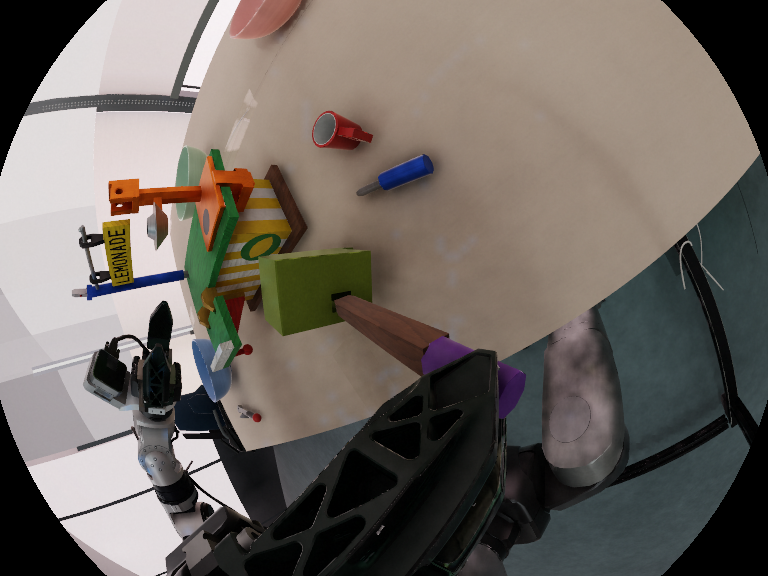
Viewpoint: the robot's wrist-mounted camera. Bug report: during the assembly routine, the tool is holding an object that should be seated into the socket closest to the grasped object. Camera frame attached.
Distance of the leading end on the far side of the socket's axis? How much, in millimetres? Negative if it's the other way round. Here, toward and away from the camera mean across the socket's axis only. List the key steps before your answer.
Leading end at (342, 303), socket at (341, 301)
Gap along the axis ≈ 10.1 mm
Pushed straight in, it lands at (333, 299)
Its miss has a component of 8.4 px toward the camera
Scale that way ≈ 1.46 px/mm
Offset = 8.4 / 1.46 = 5.8 mm
Answer: -5.8
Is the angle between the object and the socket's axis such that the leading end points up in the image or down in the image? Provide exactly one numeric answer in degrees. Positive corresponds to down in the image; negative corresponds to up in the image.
-5
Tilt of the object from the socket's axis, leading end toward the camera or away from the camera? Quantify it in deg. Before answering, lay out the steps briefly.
If it were straight, the object would be seen about 33° from end-on
It's seen about 29° from end-on
Its rear end leans 33 - 29 = 4° toward the camera, so its leading end points away from the camera
Answer: Away, 4°
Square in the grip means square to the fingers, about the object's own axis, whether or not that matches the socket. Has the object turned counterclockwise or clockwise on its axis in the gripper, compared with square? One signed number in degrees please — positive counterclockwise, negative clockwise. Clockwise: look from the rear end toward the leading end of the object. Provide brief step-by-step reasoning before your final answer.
Across its leading end, its midline runs from (334, 306) to (349, 300)
Square in the fingers, that would run from (335, 308) to (349, 298)
So it's rolled about 14° clockwise
Answer: -14
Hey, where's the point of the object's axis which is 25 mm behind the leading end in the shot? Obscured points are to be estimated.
(365, 316)
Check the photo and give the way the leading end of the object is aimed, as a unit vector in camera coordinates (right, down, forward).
[-0.55, -0.20, 0.81]
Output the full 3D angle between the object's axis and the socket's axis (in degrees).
6°
